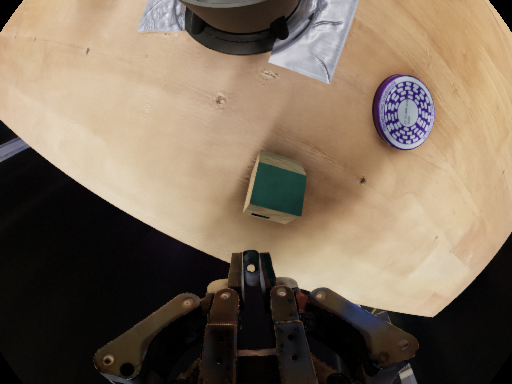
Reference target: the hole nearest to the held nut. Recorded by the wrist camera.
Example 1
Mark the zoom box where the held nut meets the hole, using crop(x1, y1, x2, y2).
crop(200, 200, 300, 300)
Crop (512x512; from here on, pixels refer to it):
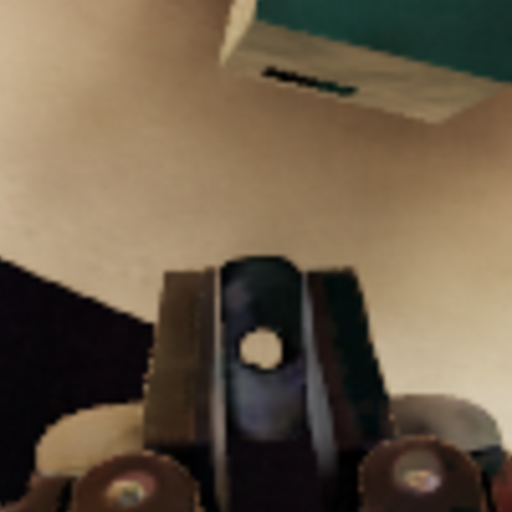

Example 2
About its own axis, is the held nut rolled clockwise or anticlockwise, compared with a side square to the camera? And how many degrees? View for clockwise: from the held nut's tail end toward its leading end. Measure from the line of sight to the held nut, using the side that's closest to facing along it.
Unclear from this view: probably between 12 degrees clockwise and 15 degrees anticlockwise. I'd look again from closer, or from another side.

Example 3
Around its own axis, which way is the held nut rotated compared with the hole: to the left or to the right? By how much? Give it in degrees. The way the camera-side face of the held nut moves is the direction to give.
Hard to tell from this view: somewhere between 12 degrees left and 15 degrees right. I'd look again from closer, or from another side.

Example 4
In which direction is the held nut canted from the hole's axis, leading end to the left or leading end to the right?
Left

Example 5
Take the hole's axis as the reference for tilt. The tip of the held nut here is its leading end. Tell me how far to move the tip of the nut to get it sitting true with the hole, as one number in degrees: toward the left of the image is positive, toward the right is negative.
-15°

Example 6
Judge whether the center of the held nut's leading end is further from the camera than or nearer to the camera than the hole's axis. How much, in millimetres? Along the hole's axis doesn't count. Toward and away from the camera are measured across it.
Hard to tell from this view: somewhere between 6 mm nearer and 8 mm further. A closer look or another angle would help.

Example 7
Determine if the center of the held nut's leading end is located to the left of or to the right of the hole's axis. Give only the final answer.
Left

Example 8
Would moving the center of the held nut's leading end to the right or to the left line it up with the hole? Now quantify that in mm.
Right, 2 mm

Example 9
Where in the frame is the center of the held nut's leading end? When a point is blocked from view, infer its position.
(256, 256)

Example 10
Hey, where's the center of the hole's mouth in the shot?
(309, 82)

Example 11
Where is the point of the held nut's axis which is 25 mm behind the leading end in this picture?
(265, 435)

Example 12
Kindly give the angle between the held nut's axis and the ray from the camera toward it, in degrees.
87 degrees

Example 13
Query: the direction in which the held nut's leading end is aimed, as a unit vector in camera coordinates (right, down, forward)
[-0.05, -0.95, 0.32]

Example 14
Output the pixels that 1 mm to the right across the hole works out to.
7.1

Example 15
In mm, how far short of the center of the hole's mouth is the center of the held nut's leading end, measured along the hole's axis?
25 mm

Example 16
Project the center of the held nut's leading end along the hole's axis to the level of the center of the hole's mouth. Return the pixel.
(293, 82)
